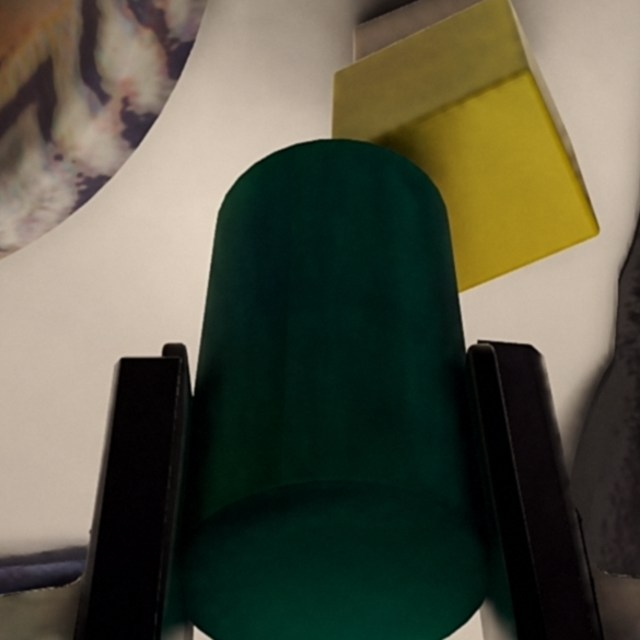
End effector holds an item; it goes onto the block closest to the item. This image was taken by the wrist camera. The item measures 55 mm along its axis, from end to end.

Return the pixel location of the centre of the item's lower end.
(332, 231)
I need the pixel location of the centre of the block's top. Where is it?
(468, 199)
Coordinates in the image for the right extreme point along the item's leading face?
(448, 217)
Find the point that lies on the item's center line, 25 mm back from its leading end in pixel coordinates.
(335, 366)
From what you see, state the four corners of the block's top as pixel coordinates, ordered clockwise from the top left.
(327, 157), (531, 68), (602, 240), (413, 314)
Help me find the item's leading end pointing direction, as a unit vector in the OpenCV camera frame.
[-0.01, -0.64, 0.76]
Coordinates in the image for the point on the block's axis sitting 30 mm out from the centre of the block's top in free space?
(498, 328)
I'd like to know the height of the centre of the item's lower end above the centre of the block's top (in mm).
10
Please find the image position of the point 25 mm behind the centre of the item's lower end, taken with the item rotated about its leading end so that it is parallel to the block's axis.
(336, 348)
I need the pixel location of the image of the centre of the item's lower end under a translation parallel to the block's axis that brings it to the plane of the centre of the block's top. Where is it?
(330, 193)
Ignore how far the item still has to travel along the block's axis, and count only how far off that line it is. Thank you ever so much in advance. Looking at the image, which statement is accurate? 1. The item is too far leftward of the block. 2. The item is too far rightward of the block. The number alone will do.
1
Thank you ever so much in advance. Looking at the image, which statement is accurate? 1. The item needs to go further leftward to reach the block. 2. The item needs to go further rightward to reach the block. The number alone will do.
2
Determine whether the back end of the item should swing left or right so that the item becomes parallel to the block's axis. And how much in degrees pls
1.1 degrees right
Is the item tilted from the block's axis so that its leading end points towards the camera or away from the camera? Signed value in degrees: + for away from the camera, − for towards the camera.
-6.3
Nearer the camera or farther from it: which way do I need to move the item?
Farther from it.
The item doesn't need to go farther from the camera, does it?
Yes, it does.
